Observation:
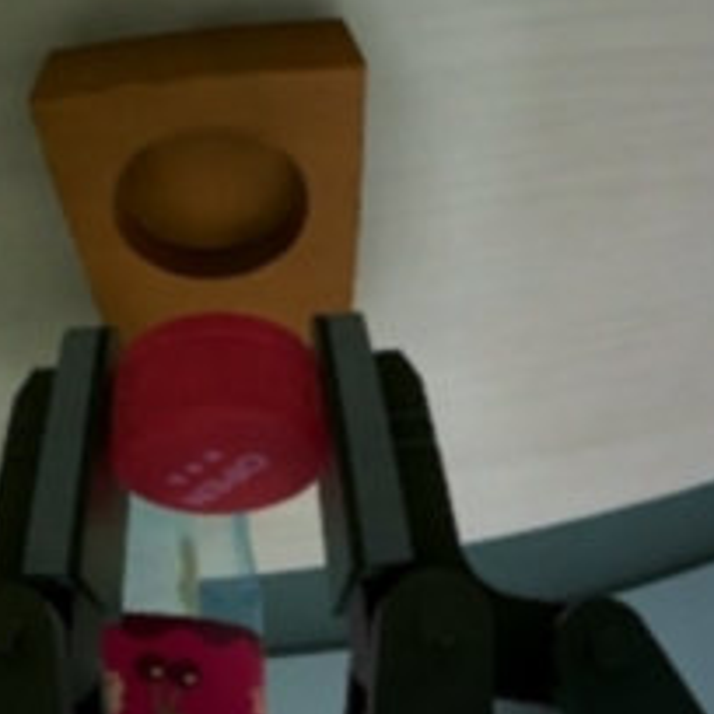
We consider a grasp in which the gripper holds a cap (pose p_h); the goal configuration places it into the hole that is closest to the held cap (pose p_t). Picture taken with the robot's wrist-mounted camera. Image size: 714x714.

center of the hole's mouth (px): [210, 210]
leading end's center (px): [217, 380]
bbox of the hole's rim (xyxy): [112, 126, 309, 279]
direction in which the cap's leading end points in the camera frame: [0.00, -0.74, 0.67]
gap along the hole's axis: 35 mm
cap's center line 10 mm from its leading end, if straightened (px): [218, 441]
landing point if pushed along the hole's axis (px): [213, 221]
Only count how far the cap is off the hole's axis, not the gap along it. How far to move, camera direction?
3 mm toward the camera.
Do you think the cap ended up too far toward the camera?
No
